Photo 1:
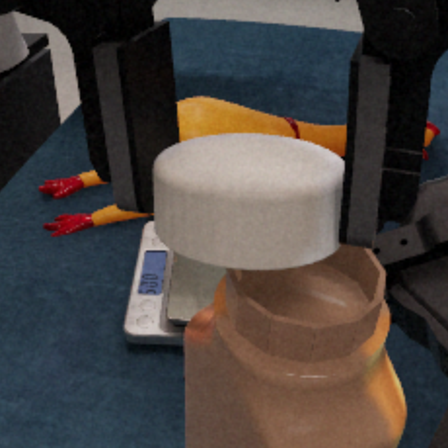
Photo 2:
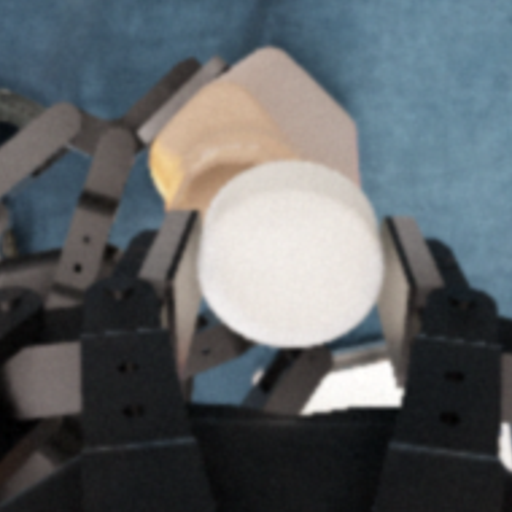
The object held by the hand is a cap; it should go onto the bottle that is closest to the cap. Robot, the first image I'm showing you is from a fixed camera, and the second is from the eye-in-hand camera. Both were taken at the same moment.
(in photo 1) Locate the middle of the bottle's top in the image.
(307, 269)
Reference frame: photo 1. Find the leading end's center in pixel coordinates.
(249, 227)
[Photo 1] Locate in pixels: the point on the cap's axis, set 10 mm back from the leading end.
(251, 182)
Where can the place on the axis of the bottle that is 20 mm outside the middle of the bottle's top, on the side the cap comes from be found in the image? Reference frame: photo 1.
(317, 191)
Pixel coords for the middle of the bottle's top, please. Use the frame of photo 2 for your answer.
(238, 226)
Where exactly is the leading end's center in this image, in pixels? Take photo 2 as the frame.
(291, 239)
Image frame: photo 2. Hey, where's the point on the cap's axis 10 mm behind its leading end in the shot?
(290, 263)
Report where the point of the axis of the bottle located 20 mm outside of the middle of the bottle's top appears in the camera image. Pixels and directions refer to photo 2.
(225, 255)
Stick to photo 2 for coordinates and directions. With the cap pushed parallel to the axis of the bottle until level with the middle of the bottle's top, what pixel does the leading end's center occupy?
(293, 227)
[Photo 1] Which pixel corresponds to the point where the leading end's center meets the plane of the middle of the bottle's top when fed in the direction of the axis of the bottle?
(247, 257)
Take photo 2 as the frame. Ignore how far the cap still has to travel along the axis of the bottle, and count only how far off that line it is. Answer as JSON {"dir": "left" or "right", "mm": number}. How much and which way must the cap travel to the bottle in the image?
{"dir": "left", "mm": 13.0}
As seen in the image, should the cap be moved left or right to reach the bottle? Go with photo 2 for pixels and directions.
Left
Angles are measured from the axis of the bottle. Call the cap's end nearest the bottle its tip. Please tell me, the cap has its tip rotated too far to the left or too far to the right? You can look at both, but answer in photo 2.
Too far to the left.
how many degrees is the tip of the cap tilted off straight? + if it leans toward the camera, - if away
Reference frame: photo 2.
+10.8°
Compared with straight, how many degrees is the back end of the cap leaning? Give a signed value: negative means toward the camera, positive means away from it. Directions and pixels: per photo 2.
+10.8°
